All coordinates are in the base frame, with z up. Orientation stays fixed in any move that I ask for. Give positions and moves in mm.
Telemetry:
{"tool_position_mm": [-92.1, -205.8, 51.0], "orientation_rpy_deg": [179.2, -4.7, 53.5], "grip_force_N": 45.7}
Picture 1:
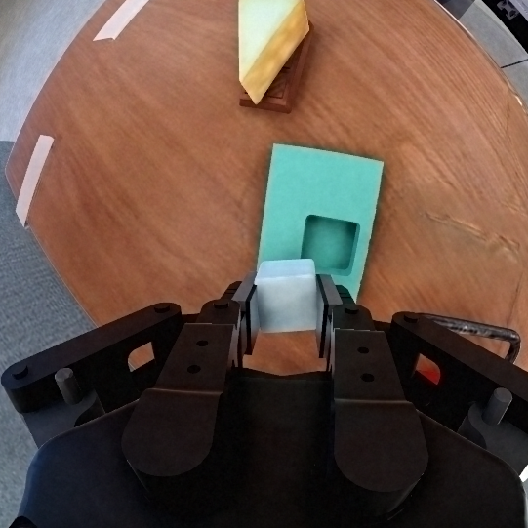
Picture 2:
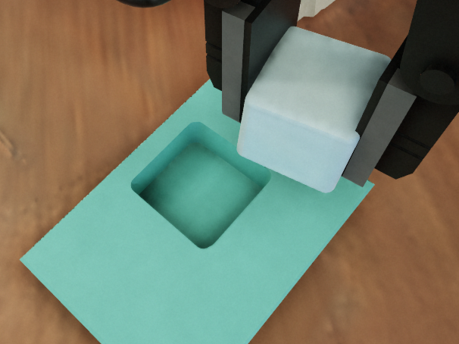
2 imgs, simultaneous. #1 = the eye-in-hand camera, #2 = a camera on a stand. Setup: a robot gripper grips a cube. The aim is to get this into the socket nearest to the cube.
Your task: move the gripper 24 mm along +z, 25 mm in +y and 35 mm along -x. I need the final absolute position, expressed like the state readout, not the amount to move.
[-127.1, -180.8, 75.0]
